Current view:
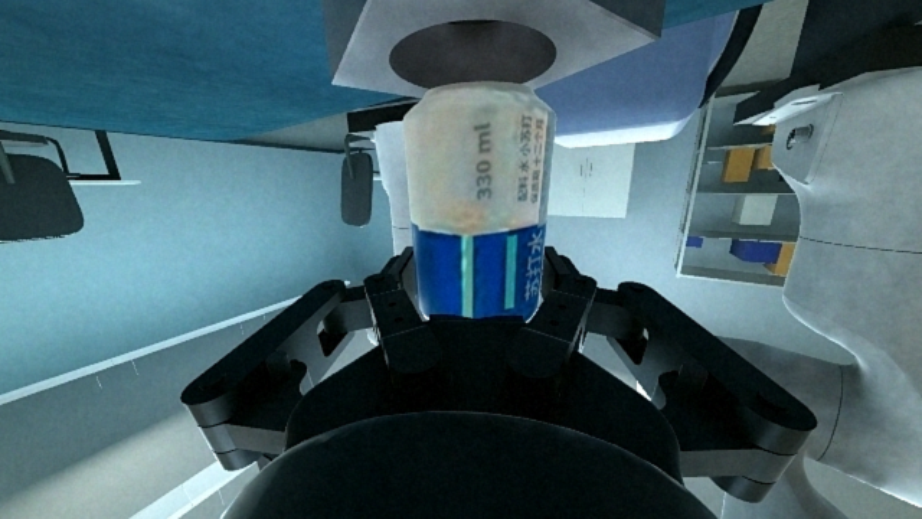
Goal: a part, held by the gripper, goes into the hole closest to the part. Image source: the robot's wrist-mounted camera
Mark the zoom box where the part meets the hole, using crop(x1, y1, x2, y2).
crop(260, 0, 750, 490)
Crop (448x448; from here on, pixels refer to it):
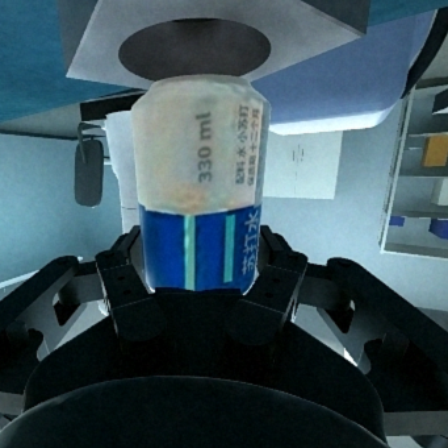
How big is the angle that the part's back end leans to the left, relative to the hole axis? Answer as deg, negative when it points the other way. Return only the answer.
0
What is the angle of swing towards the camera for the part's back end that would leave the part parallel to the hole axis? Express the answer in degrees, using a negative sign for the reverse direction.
6
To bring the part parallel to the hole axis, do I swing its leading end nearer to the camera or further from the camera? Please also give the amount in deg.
Further, 6°
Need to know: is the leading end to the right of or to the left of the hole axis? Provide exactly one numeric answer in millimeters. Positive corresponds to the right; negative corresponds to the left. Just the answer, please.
3
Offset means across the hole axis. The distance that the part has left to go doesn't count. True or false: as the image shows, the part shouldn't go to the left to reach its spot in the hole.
False
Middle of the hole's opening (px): (193, 60)
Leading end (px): (199, 86)
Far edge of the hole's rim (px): (194, 84)
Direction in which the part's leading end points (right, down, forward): [-0.02, -0.94, -0.35]
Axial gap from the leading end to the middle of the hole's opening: 10 mm
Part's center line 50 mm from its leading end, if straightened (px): (200, 194)
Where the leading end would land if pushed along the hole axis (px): (199, 61)
